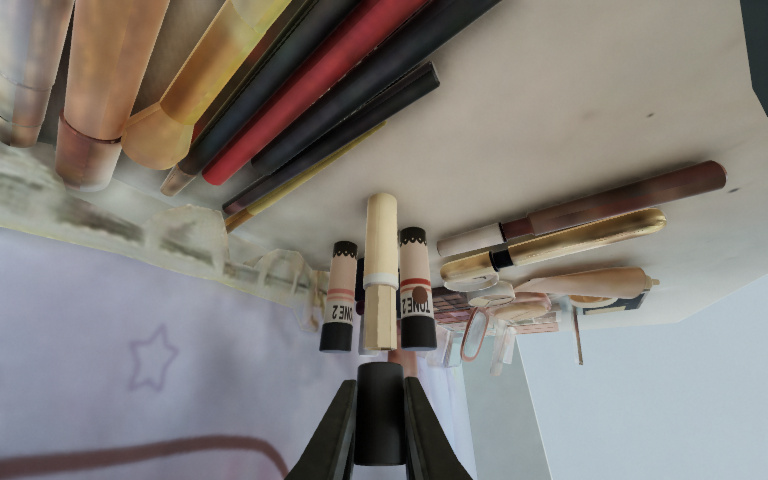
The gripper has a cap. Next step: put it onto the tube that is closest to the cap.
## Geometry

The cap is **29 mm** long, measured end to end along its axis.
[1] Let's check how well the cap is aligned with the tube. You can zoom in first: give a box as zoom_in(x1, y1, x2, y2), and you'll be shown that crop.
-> zoom_in(300, 300, 480, 480)
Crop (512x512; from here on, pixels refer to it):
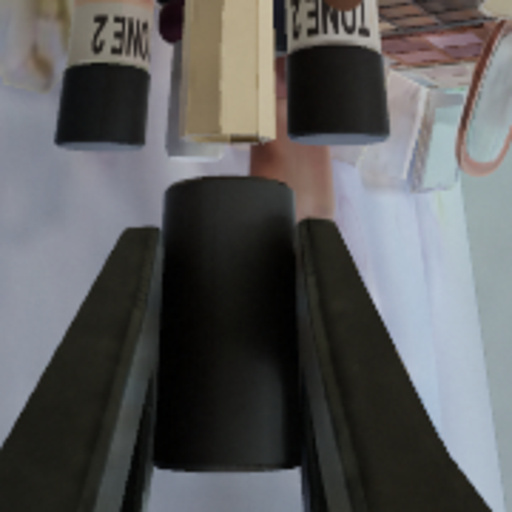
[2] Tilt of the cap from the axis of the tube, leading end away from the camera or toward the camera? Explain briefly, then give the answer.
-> If it were straight, the cap would be seen about 87° from end-on
It's seen about 79° from end-on
Its tail end leans 87 - 79 = 8° toward the camera, so its leading end points away from the camera
=> away
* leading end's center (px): (229, 188)
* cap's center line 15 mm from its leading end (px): (228, 317)
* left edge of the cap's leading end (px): (164, 189)
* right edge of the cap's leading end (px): (294, 188)
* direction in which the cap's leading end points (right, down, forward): [0.00, -0.78, 0.62]
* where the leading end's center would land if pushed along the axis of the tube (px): (230, 139)
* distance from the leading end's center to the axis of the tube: 0.5 mm
